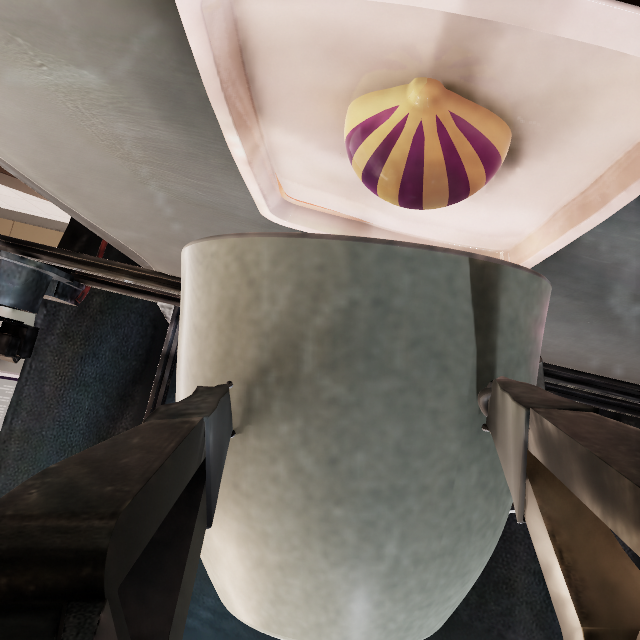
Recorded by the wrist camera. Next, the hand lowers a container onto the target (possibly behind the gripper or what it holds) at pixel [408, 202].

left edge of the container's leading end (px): (188, 257)
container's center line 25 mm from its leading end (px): (355, 343)
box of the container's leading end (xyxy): [182, 230, 549, 298]
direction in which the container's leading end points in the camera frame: [0.10, -0.99, 0.07]
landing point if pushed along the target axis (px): (378, 205)
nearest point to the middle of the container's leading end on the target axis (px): (392, 273)
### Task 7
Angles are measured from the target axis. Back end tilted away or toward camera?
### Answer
away
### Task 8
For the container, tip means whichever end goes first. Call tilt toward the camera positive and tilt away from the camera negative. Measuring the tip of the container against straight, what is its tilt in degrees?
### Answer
+4°
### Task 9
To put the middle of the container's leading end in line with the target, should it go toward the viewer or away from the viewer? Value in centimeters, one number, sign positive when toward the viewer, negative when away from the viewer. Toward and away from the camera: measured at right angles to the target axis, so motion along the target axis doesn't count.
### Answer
0.90
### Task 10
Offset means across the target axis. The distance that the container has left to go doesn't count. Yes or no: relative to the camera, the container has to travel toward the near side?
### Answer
Yes
